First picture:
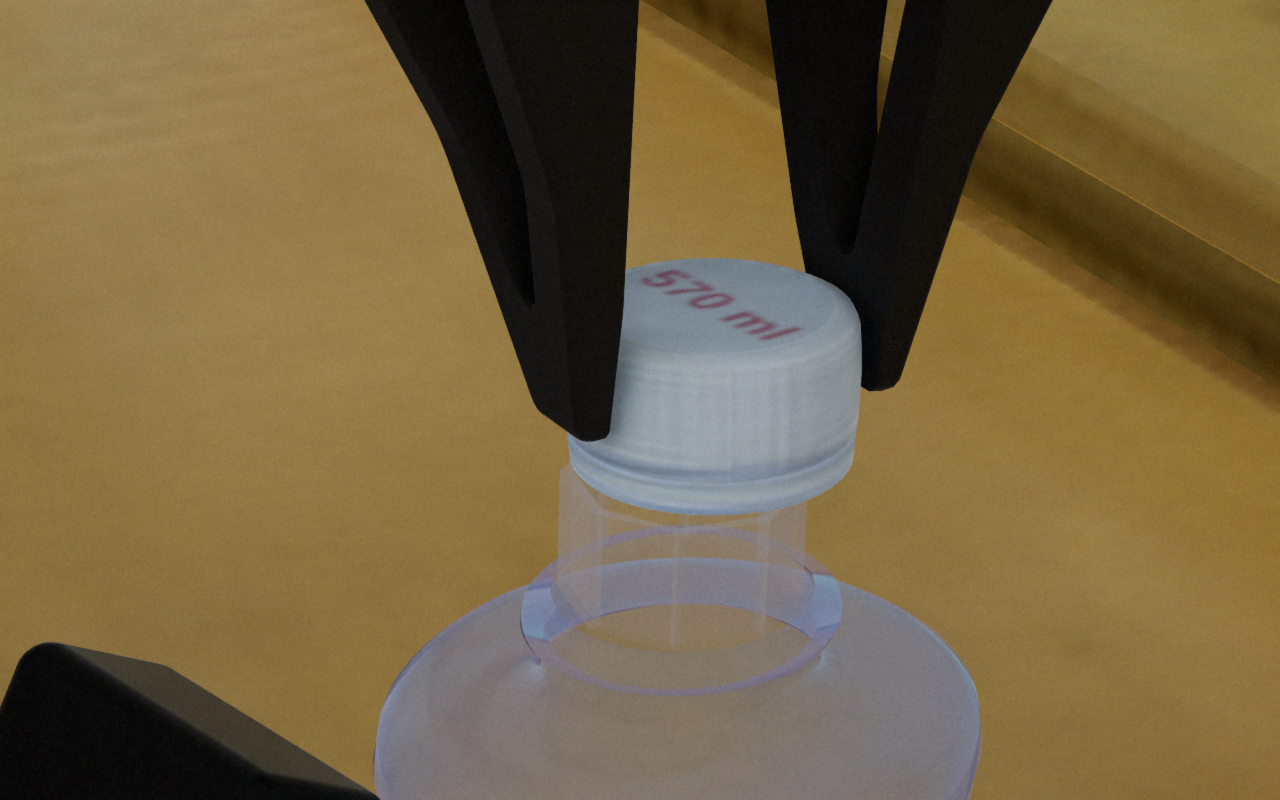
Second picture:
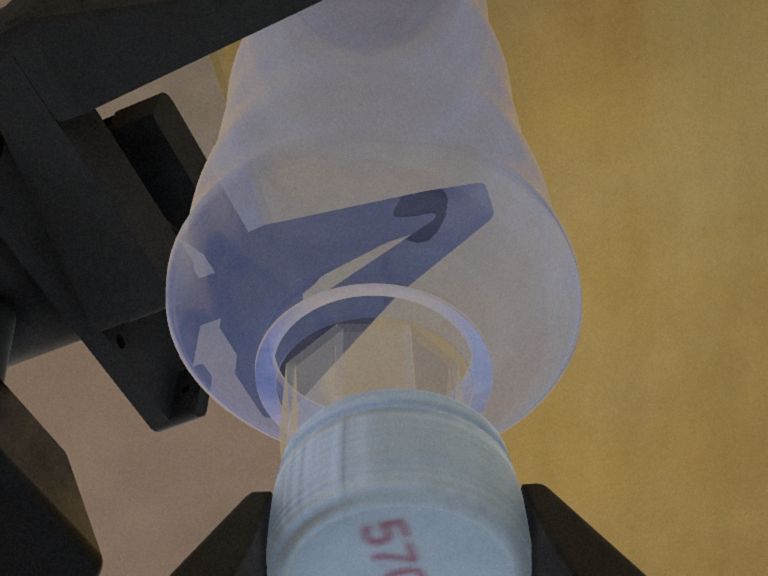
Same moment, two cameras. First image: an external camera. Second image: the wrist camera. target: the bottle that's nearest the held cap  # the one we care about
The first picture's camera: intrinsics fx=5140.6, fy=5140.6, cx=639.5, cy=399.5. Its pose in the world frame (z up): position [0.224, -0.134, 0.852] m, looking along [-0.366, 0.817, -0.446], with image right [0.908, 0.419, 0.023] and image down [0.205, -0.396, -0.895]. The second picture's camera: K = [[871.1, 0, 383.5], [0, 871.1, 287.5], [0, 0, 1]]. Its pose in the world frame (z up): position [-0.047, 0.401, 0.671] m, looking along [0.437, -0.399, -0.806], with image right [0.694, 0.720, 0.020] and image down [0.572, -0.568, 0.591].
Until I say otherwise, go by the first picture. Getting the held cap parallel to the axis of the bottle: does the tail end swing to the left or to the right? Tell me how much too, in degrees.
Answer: 1° right
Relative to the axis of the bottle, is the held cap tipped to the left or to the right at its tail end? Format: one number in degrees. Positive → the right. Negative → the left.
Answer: -1
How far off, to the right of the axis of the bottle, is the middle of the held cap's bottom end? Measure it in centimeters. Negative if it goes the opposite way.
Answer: 0.3
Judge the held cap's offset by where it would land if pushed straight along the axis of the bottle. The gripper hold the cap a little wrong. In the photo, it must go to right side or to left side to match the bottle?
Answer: Left side
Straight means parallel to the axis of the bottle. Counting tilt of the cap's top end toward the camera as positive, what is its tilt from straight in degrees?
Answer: -4°
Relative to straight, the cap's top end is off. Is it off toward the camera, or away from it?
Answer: away
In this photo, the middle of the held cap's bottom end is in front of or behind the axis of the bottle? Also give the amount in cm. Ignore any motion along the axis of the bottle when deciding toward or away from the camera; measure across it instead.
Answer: 0.1 cm behind
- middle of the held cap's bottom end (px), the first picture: (711, 458)
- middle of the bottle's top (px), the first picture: (684, 475)
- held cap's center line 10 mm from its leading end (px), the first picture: (711, 376)
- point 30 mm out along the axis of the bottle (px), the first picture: (691, 232)
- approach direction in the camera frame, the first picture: [-0.02, 0.89, 0.45]
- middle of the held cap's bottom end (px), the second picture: (395, 475)
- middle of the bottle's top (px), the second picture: (373, 462)
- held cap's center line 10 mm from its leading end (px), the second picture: (397, 531)
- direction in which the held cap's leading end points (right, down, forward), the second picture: [-0.02, -0.54, 0.84]
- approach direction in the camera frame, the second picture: [-0.02, -0.59, 0.81]
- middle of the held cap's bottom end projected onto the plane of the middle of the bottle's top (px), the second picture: (394, 465)
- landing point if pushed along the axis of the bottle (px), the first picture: (710, 474)
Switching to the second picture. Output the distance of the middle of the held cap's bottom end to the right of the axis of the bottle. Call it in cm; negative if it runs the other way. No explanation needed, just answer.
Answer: 0.3
